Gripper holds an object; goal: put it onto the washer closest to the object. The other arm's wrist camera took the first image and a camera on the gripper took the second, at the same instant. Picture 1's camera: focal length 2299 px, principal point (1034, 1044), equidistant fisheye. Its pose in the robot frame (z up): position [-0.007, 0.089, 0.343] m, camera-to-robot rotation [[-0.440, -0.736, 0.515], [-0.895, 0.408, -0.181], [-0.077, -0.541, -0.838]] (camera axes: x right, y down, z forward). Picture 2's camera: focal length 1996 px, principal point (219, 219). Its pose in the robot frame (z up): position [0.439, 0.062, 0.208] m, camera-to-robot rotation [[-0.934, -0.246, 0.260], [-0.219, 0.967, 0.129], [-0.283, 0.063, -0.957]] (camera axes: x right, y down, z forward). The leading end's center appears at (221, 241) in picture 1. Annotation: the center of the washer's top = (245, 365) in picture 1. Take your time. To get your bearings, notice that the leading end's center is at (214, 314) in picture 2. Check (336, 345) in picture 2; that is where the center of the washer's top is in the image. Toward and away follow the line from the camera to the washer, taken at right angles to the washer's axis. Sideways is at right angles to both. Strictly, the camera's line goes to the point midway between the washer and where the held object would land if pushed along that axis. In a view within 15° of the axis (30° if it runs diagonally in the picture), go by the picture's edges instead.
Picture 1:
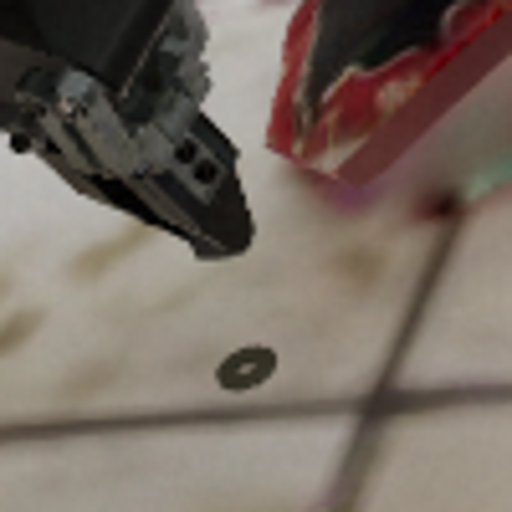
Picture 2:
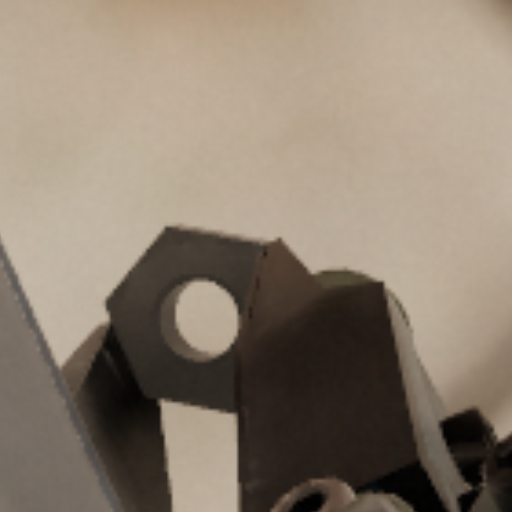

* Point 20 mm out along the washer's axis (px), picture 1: (220, 304)
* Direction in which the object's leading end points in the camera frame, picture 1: [-0.02, 0.49, 0.87]
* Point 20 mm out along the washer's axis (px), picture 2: (289, 370)
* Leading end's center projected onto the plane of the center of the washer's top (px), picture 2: (305, 279)
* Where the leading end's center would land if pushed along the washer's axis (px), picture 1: (263, 345)
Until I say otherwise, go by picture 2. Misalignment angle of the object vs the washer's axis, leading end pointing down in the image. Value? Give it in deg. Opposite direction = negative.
2
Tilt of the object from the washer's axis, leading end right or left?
Left
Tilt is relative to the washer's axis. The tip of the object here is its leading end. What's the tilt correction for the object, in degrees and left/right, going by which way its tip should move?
6° right
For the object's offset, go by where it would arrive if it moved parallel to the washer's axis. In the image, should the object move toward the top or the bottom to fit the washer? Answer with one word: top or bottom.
bottom
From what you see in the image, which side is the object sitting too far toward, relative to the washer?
The left
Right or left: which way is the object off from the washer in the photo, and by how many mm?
Left, 3.4 mm
